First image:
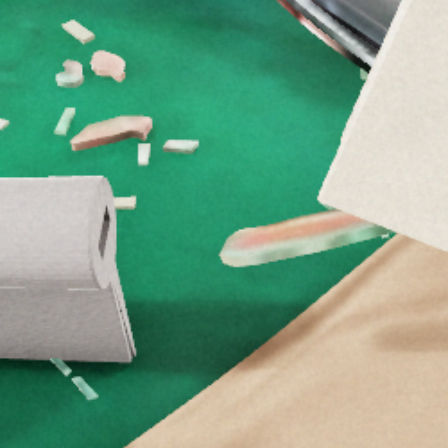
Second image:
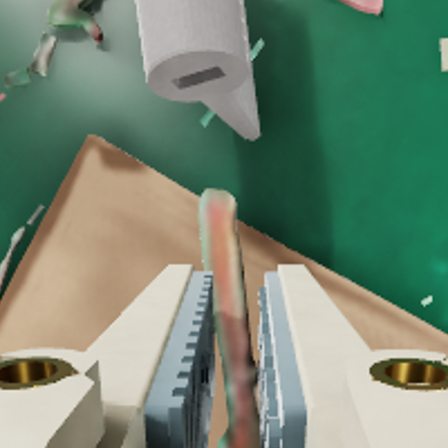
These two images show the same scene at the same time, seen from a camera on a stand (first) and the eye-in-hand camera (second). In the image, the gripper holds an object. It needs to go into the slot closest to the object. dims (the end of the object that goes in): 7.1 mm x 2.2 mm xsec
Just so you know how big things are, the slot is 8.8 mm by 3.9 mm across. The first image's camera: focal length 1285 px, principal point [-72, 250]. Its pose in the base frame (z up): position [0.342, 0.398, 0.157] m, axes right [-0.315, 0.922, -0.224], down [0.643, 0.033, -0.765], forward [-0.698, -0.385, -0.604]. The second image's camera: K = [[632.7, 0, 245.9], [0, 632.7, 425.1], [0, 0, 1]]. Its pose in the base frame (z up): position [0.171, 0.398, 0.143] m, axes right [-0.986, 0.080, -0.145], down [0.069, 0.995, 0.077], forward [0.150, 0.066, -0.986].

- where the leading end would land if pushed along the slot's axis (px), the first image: [107, 253]
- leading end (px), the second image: [213, 189]
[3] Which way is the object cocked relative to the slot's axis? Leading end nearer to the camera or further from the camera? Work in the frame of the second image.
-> further
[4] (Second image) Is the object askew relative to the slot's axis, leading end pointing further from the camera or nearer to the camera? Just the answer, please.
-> further
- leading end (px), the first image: [222, 253]
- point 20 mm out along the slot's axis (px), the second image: [213, 195]
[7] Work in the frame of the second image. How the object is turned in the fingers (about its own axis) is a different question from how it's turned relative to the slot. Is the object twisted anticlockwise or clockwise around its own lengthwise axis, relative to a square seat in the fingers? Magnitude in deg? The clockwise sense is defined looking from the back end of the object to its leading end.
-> anticlockwise, 10°
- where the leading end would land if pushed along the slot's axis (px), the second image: [200, 88]
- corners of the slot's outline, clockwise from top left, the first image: [106, 203], [110, 220], [102, 262], [98, 246]
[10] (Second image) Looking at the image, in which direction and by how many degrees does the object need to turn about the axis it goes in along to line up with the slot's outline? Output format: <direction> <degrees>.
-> counterclockwise 9
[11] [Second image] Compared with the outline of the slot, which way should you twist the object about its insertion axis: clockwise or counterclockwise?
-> Twist it counterclockwise.
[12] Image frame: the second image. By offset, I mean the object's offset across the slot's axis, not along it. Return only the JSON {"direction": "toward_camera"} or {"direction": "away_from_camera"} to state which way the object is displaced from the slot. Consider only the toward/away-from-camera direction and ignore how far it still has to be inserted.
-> {"direction": "away_from_camera"}
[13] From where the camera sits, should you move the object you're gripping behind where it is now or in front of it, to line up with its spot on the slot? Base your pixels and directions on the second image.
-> In front
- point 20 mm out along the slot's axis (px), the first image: [234, 232]
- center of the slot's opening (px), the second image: [198, 78]
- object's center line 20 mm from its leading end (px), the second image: [227, 293]
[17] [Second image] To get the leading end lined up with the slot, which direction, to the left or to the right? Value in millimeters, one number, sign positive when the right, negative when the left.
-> -0.2
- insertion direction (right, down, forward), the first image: [-0.94, 0.00, 0.35]
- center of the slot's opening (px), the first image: [104, 233]
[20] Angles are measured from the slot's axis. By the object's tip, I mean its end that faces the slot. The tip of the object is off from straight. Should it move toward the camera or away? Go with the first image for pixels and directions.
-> toward
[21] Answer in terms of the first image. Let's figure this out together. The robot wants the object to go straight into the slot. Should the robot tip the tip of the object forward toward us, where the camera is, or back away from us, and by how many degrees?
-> Forward toward us, 8 degrees.
